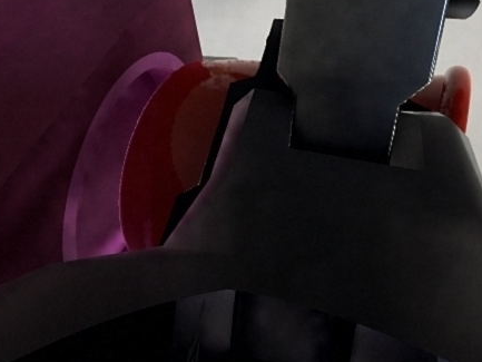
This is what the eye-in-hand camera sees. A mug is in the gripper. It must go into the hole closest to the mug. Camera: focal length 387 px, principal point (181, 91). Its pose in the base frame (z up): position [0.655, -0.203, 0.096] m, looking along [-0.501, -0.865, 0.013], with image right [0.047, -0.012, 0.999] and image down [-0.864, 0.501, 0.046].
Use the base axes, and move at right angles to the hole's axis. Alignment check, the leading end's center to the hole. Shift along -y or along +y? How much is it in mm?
10 mm +y
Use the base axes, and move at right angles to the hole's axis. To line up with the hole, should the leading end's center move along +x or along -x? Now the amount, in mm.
1 mm -x
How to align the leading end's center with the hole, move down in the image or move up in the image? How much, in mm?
8 mm down
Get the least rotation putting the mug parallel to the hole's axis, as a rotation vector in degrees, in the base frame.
[7, -4, 1]
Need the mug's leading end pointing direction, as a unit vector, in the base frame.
[-0.18, -0.51, -0.84]
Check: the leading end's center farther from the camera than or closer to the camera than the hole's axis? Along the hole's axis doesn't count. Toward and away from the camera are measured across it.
Farther
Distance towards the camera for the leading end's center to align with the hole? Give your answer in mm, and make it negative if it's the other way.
7
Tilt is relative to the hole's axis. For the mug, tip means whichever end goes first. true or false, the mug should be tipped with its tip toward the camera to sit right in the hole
true
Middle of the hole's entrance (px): (149, 177)
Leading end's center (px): (183, 162)
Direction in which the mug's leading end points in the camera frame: [-0.84, -0.14, 0.52]
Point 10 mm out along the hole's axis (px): (173, 183)
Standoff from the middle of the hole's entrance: 9 mm
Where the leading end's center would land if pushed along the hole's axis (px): (163, 157)
